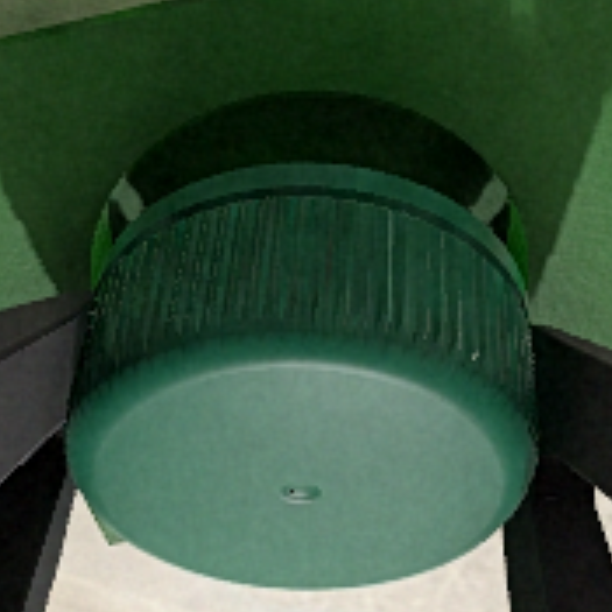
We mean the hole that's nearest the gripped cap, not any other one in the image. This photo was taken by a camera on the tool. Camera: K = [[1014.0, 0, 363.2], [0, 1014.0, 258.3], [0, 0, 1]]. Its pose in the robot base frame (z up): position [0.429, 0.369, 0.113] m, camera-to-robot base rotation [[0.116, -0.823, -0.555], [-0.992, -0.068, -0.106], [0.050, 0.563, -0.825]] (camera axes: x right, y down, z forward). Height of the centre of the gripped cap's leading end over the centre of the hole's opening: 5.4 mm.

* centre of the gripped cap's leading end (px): (312, 326)
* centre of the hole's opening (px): (312, 289)
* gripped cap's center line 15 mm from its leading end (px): (306, 452)
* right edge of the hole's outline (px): (527, 286)
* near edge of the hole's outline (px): (309, 89)
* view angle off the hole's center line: 36°
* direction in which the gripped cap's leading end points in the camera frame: [0.00, -0.71, 0.70]
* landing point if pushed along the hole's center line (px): (312, 295)
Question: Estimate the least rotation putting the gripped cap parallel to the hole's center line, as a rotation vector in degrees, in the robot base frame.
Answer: [2, 11, 0]
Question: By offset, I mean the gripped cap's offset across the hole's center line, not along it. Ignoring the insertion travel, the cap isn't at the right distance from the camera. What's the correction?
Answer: Bring it closer to the camera.
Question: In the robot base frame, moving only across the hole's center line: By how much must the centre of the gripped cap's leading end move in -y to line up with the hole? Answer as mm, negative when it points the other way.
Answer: 0
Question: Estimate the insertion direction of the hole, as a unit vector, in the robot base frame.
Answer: [0.00, 0.00, -1.00]
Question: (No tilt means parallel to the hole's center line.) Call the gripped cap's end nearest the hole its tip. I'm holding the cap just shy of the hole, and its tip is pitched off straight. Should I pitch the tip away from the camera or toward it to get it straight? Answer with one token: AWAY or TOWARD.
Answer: AWAY
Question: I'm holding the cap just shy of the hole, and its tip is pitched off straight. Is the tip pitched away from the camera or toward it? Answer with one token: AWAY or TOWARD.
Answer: TOWARD
